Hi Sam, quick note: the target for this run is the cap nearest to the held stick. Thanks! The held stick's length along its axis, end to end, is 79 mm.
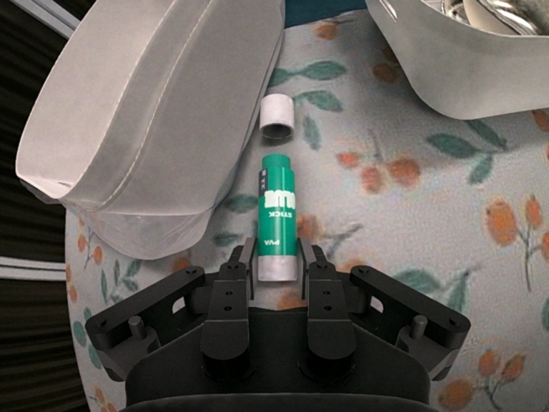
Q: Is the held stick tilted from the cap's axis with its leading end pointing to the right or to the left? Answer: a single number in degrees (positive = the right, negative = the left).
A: -1.3
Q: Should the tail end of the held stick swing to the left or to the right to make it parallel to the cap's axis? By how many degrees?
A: left, 1.3 deg
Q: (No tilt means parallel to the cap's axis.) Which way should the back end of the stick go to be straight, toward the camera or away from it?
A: Away from the camera, by 4.4°.
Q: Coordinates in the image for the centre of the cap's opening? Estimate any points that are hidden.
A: (276, 131)
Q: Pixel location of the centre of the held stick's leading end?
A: (276, 160)
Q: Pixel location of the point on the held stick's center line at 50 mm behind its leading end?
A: (277, 233)
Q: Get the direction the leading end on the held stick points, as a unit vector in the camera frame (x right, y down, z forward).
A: [-0.01, -0.96, 0.27]
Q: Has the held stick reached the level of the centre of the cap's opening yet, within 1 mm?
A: no
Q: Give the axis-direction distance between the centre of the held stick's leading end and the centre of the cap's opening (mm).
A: 20.8 mm
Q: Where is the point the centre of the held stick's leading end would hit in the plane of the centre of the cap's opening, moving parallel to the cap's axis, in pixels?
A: (276, 132)
